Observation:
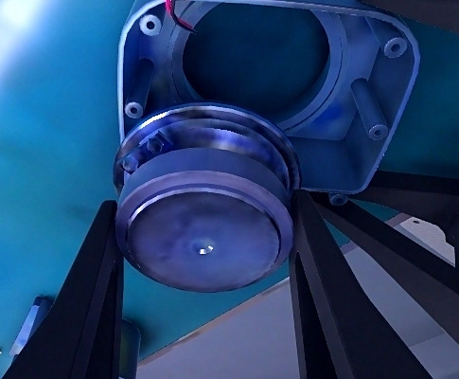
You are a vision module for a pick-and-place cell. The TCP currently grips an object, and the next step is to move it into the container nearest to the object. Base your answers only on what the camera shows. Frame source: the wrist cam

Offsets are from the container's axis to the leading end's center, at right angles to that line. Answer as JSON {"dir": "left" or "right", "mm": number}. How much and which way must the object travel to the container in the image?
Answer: {"dir": "right", "mm": 15.3}
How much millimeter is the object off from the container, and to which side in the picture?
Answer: 15.3 mm to the left
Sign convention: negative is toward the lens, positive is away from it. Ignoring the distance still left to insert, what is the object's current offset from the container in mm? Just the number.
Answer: 15.8
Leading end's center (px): [206, 177]
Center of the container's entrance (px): [259, 106]
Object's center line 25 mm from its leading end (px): [202, 244]
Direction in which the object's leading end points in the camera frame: [0.06, -0.68, 0.73]
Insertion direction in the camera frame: [0.06, -0.68, 0.73]
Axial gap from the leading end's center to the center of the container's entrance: 11.7 mm
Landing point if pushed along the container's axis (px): [207, 152]
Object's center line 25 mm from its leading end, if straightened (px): [203, 244]
